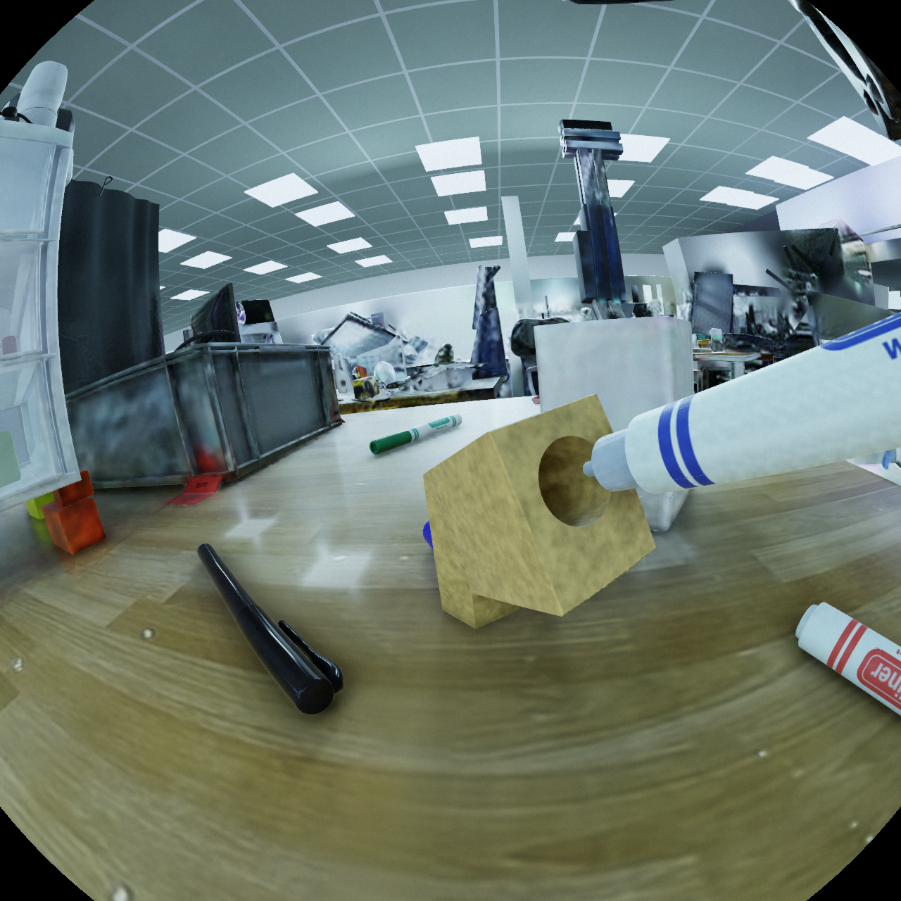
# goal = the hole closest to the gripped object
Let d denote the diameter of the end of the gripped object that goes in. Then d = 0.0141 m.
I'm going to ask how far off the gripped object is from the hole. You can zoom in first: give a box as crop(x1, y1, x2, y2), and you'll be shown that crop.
crop(460, 270, 860, 670)
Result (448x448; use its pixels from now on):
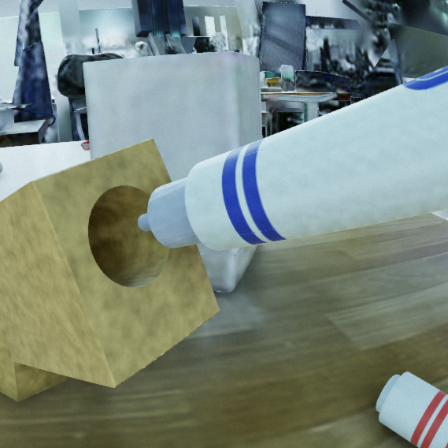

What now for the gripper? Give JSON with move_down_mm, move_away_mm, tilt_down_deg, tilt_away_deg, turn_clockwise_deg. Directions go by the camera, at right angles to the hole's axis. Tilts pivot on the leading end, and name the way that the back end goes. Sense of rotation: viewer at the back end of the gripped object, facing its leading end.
{"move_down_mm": 1.7, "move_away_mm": -1.1, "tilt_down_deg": -2, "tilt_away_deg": -3, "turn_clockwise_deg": 0}
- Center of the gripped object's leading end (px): (140, 223)
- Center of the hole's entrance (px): (131, 235)
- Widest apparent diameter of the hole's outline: 103 px
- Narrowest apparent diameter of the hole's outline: 80 px
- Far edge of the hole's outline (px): (167, 224)
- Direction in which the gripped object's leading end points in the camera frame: [-0.38, 0.20, 0.91]
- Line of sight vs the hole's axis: 38°
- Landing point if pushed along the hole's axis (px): (133, 225)
